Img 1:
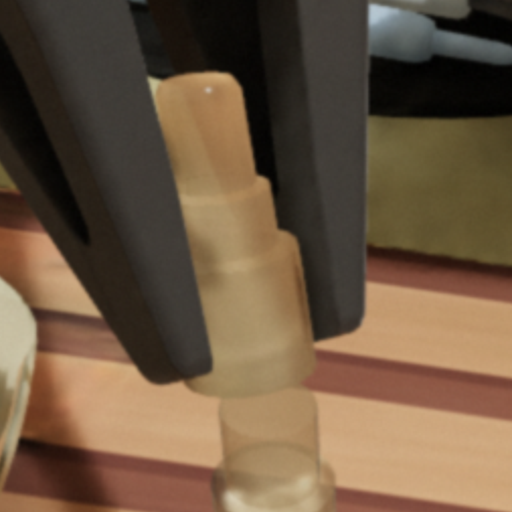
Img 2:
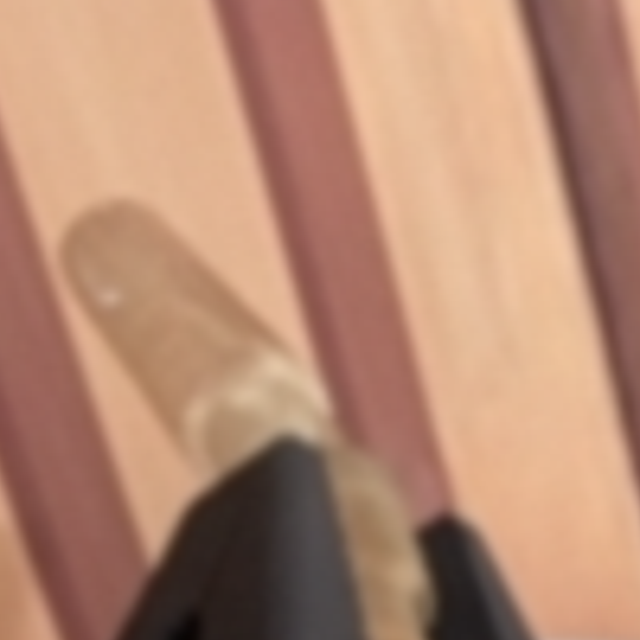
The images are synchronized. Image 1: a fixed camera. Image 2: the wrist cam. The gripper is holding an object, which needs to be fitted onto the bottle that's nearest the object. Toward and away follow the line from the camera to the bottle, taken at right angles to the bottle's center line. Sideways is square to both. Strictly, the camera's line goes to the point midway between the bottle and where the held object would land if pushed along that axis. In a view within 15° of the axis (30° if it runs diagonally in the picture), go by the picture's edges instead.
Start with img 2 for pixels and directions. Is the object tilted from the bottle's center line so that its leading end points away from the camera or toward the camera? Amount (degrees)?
toward, 6°
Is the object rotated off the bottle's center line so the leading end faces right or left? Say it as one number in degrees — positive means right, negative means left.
15
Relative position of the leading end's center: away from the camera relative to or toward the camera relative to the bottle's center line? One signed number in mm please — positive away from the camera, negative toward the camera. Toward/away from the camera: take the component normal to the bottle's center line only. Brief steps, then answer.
Img 2: leading end at (316,513), bottle at (295,474)
Img 1: leading end at (250,370), bottle at (268,406)
Let g be the gap along the axis, d the offset away from img 2's camera, and s the offset to the right in img 2
s ≈ -0.7 mm
In img 2 it looks 3.6 mm out along the axis: 0.5 g + 0.86 d = 3.6
In img 1 it looks 3.9 mm out along the axis: 0.77 g - 0.02 d - 0.63 s = 3.9
Solving: g = 4.5 mm, d = 1.6 mm
Answer: 1.6
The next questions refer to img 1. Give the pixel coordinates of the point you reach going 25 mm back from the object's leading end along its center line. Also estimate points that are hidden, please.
(204,125)
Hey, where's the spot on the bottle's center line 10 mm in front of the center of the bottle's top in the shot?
(263,329)
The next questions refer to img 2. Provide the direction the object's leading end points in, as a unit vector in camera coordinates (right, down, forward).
[-0.24, -0.43, 0.87]
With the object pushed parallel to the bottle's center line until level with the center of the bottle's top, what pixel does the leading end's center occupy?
(299,492)
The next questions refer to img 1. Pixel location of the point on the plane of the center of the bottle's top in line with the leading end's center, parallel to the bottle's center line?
(252,403)
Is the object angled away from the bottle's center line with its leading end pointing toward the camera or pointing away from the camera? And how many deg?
toward, 15°
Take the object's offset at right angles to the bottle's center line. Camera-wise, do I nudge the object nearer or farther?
nearer
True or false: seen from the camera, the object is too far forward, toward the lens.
False
